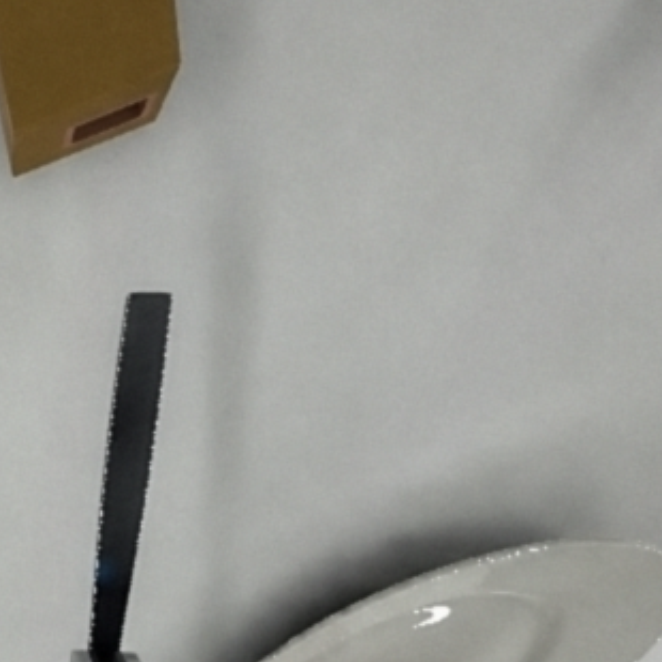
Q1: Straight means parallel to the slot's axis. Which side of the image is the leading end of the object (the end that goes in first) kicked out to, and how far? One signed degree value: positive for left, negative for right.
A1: -18°
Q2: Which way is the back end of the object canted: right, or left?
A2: It's canted left.
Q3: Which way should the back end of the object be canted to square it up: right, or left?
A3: It should be canted right.
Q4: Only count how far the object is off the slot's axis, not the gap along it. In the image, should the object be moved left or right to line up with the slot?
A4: Left
